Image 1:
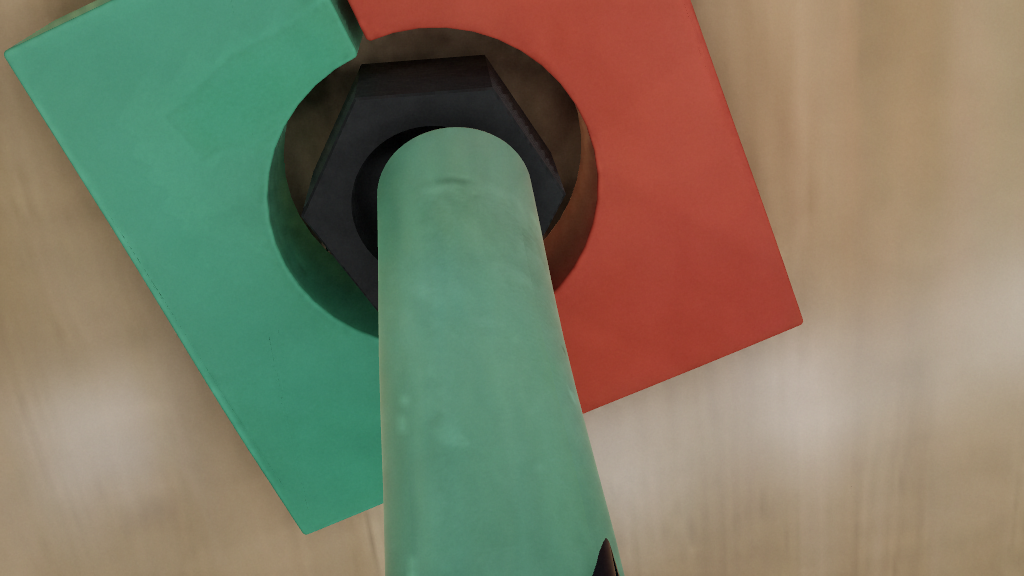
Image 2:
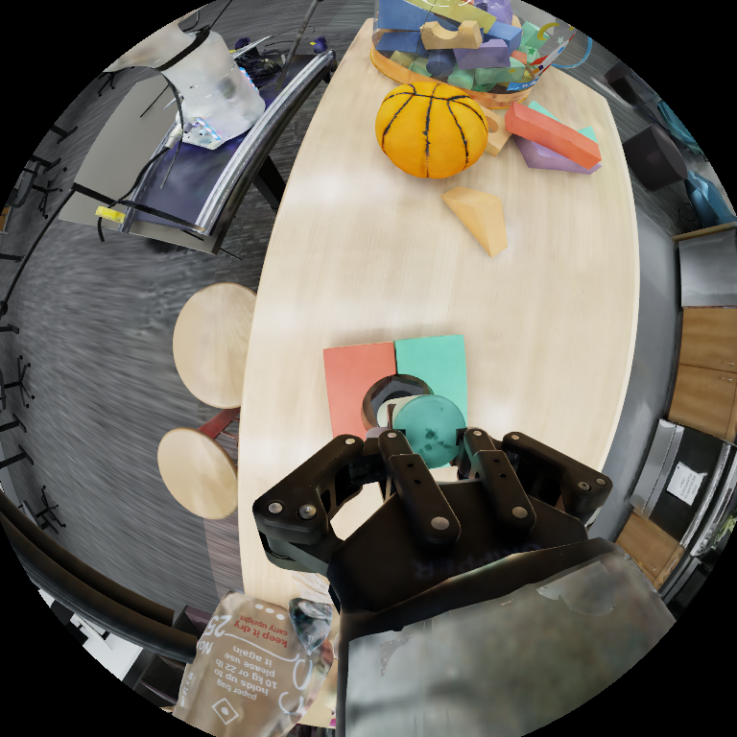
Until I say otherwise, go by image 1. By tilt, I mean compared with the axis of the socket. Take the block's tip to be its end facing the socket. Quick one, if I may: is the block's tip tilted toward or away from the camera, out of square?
Toward

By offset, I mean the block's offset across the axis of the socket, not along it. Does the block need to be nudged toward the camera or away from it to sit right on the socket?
Away from it

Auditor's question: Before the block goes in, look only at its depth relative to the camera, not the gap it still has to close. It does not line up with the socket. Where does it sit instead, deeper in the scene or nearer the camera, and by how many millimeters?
Nearer the camera, 7 mm

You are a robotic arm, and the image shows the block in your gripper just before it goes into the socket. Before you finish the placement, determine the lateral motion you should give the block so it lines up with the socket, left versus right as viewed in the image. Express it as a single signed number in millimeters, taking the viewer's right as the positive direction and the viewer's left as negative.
-5 mm

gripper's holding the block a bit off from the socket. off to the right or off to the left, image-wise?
to the right
